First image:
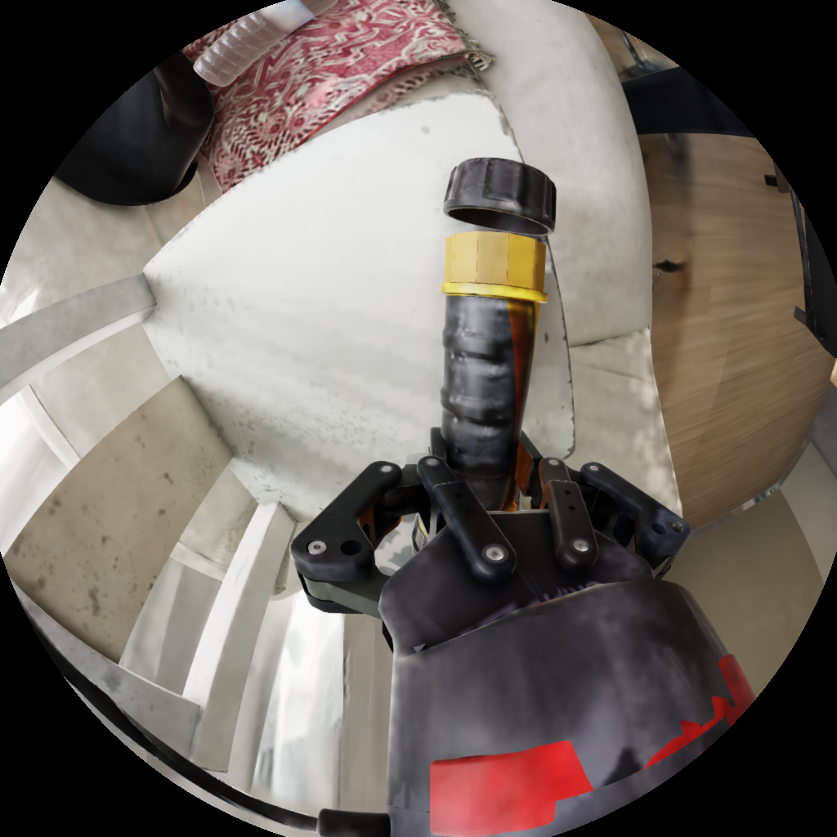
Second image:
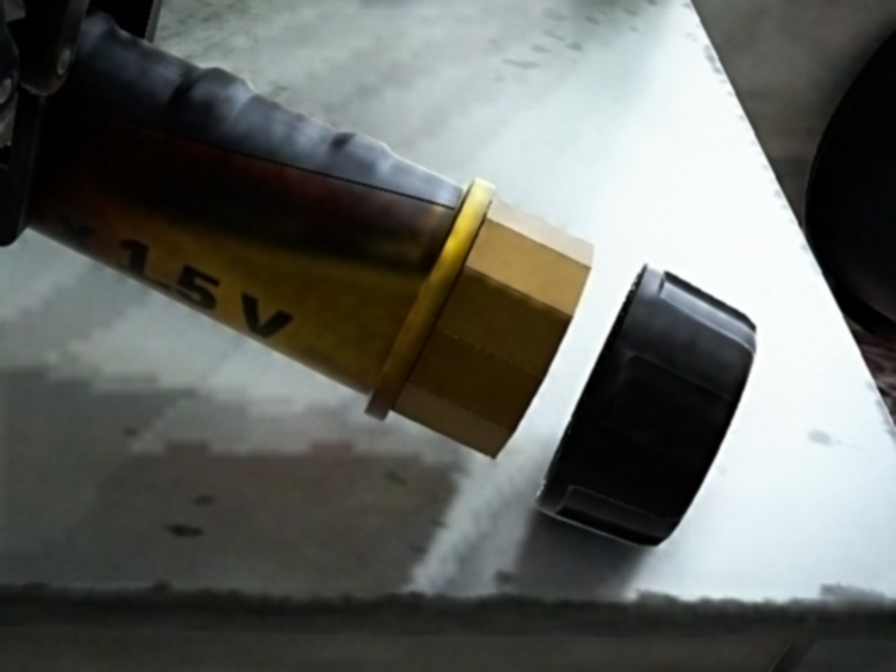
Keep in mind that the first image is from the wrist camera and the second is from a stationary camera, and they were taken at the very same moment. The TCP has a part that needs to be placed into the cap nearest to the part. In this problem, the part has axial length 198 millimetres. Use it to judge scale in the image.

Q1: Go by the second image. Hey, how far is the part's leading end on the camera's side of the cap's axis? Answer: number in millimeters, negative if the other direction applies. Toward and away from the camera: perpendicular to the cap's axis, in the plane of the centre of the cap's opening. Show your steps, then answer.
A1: The second image: leading end at (540, 353), cap at (588, 383)
The first image: leading end at (496, 242), cap at (498, 221)
Let g be the gap along the axis, d the offset away from the second image's camera, and s the offset downward in the second image
s ≈ -1.5 mm
In the second image it looks 10.8 mm out along the axis: 1.0 g + 0.02 d = 10.8
In the first image it looks 0.6 mm across the axis (right is positive): -0.87 d + 0.49 s = 0.6
Solving: g = 10.8 mm, d = -1.5 mm
=> 1.5
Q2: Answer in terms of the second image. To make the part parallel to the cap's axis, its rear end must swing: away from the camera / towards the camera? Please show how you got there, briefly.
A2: If it were straight, the part would be seen about 92° from end-on
It's seen about 83° from end-on
Its rear end leans 92 - 83 = 9° towards the camera, so its leading end points away from the camera
=> away
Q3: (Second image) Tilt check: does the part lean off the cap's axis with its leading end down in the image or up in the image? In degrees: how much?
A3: 1° down
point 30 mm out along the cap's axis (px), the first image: (488, 281)
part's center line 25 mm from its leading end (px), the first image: (493, 294)
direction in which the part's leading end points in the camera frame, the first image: [0.03, -0.92, -0.38]
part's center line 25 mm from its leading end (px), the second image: (423, 297)
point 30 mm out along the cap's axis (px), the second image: (448, 320)
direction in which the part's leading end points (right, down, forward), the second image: [0.90, 0.43, 0.05]
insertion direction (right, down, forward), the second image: [0.91, 0.41, -0.10]
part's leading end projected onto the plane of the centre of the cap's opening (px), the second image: (592, 376)
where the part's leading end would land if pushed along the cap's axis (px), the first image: (499, 221)
